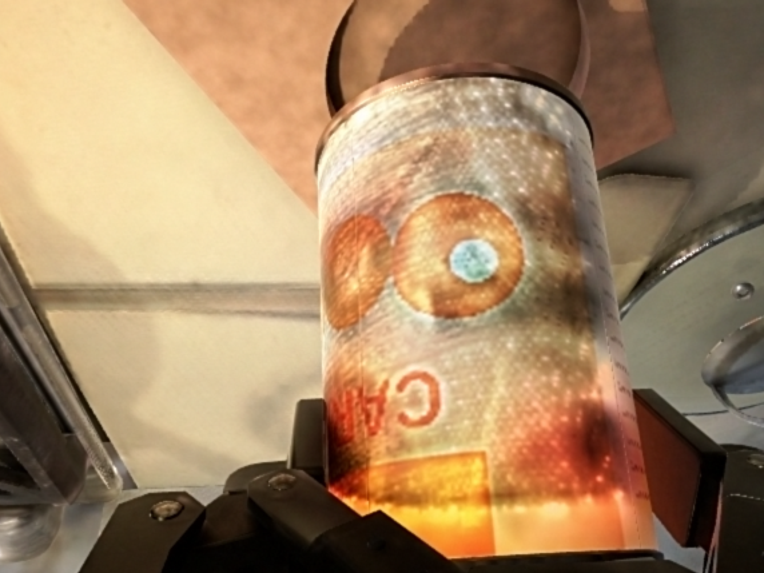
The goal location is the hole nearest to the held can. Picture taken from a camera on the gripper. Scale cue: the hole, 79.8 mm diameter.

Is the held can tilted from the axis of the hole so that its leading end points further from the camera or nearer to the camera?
nearer
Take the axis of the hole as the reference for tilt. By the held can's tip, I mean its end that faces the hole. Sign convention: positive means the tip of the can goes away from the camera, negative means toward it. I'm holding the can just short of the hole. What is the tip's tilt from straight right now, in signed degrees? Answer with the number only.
-17
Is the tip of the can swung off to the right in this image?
Yes.
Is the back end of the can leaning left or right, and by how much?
Left, 6°
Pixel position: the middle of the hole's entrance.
(457, 86)
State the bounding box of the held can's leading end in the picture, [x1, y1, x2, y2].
[314, 61, 592, 233]
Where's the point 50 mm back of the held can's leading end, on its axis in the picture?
(467, 334)
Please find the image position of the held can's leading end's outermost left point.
(321, 188)
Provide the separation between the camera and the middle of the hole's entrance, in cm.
22.2 cm
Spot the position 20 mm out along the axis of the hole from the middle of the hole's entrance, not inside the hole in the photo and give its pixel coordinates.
(466, 126)
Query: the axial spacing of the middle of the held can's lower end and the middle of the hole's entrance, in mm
35.4 mm
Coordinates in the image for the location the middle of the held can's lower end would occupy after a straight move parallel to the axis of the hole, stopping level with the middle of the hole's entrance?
(436, 90)
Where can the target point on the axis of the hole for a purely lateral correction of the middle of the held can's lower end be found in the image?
(474, 160)
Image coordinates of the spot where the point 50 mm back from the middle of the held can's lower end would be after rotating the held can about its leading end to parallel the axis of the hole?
(479, 301)
